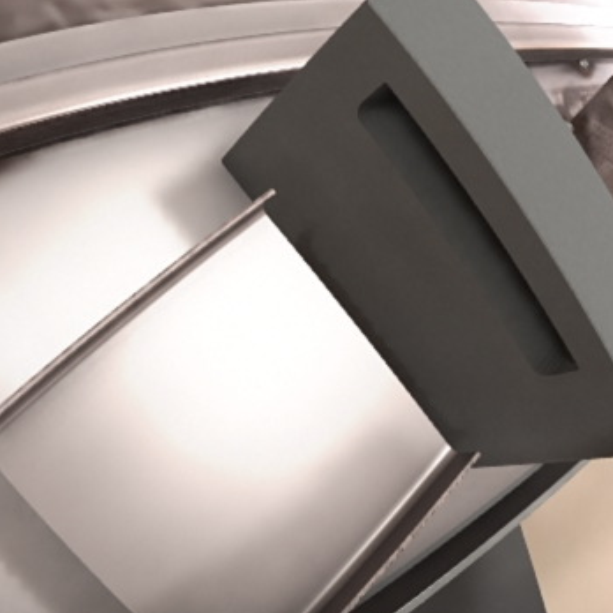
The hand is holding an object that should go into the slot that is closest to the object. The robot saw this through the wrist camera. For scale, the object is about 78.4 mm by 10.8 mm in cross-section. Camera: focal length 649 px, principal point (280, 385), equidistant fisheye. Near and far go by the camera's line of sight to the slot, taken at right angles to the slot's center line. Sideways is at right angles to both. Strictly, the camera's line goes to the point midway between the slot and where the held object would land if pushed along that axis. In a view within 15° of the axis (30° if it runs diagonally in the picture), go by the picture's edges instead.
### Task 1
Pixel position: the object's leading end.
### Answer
(371, 331)

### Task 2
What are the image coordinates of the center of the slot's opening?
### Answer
(471, 238)

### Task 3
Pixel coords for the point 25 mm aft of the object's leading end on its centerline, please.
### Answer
(299, 402)

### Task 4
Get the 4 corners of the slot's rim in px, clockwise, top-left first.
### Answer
(351, 111), (385, 81), (580, 369), (537, 378)

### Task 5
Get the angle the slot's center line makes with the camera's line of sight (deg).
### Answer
43.3

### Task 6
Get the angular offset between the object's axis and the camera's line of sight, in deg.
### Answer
59.6

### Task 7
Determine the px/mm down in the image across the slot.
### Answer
4.3

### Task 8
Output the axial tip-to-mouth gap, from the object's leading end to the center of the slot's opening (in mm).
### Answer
28

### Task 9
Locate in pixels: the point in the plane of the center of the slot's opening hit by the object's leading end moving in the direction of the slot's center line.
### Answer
(436, 267)

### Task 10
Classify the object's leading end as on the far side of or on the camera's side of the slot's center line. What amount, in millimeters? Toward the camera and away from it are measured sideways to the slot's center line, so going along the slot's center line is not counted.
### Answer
16 mm to the far side

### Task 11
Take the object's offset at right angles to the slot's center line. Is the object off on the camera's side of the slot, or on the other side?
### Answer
the other side

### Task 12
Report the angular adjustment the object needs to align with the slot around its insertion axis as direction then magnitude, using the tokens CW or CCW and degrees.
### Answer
CW 1.8

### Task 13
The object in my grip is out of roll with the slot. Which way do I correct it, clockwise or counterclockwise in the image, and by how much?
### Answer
Clockwise, by 1.8°.

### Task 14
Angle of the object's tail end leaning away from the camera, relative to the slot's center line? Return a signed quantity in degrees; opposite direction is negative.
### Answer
+4.4
